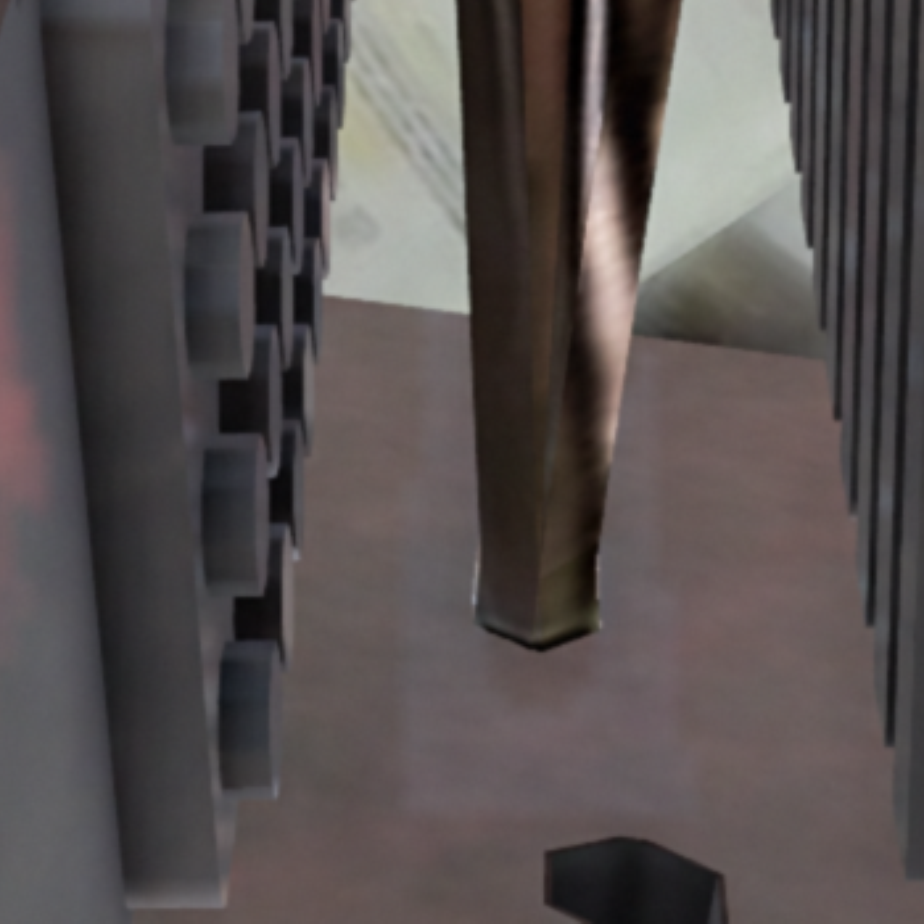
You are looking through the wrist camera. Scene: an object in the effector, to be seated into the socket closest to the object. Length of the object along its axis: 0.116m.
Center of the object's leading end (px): [536, 611]
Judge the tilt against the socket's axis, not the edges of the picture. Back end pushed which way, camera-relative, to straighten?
Away from the camera.
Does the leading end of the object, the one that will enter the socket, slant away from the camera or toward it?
away
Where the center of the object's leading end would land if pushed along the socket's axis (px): [495, 865]
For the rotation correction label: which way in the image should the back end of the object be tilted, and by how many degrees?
Right, 6°
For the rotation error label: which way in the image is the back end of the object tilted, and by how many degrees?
Left, 6°
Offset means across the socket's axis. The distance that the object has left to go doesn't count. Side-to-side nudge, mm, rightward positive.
5.8 mm
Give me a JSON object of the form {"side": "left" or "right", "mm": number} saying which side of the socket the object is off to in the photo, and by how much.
{"side": "left", "mm": 5.8}
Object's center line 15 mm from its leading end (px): [542, 294]
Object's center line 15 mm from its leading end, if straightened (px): [592, 267]
